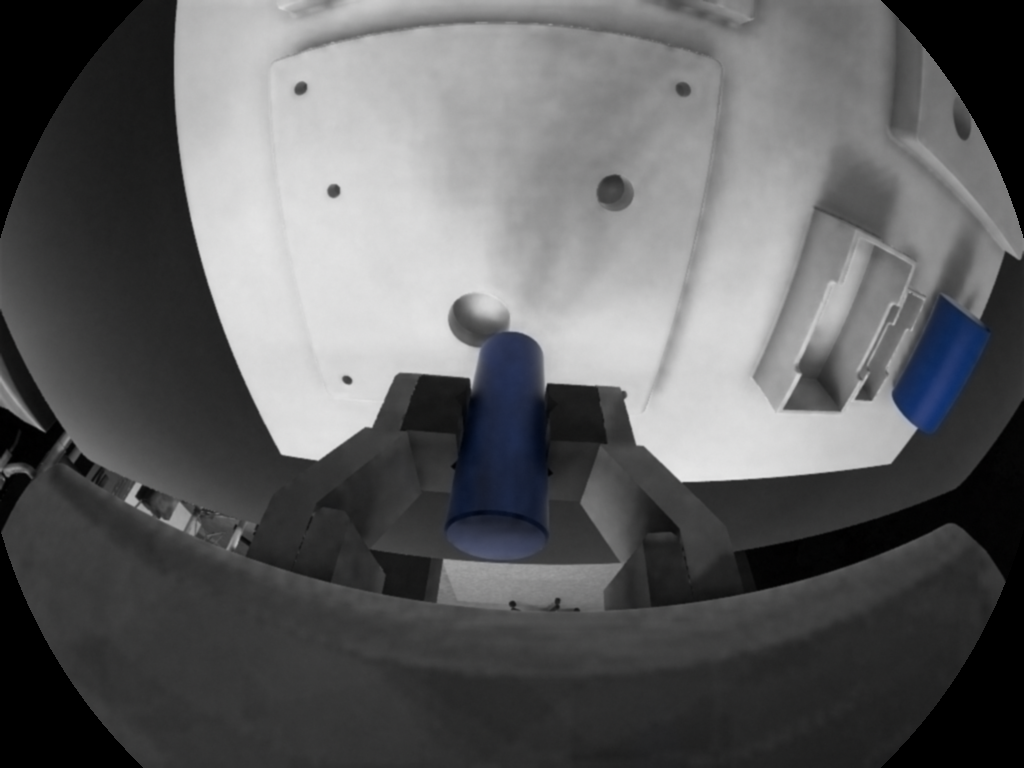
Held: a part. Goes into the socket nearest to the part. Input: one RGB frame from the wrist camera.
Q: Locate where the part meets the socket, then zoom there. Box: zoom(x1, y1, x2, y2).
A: zoom(270, 90, 700, 520)
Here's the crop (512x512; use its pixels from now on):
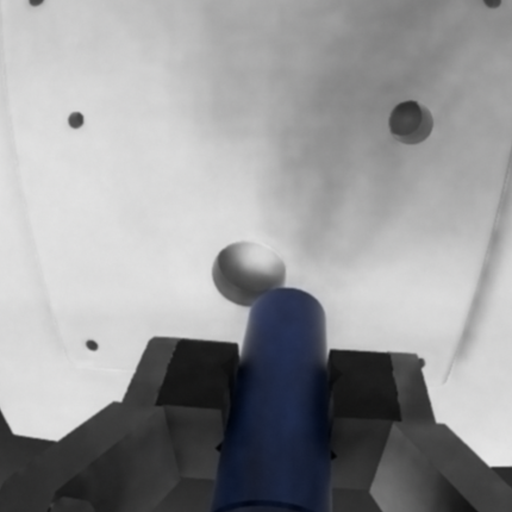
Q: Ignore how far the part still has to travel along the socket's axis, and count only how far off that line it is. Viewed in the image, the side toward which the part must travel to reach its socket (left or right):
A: Left
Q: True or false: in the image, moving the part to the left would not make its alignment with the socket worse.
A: True
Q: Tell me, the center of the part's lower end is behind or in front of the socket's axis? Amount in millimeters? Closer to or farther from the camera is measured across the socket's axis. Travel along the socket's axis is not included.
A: behind, 2 mm
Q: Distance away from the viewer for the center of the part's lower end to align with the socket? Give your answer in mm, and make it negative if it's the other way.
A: -2
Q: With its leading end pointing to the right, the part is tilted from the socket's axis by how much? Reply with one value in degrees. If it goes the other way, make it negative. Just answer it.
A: 0.6
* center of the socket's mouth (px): (249, 275)
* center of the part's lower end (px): (287, 319)
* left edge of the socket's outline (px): (212, 270)
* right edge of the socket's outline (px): (286, 280)
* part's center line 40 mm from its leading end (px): (273, 480)
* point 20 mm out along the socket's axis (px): (237, 325)
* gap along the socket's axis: 13 mm
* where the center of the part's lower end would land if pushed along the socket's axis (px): (289, 289)
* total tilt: 0.6°
